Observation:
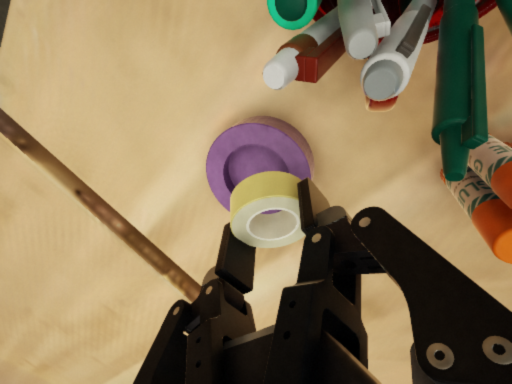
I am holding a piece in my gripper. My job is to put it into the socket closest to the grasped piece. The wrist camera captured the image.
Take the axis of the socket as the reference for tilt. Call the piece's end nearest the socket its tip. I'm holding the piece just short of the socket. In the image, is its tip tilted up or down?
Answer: Up

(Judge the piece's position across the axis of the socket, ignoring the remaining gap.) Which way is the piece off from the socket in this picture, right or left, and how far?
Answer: Right, 20.5 mm

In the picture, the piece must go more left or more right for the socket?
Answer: More left

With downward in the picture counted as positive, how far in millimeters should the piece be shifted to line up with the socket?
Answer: +6.9 mm

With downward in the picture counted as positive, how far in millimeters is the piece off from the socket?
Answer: -6.9 mm

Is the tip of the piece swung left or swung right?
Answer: It's swung left.
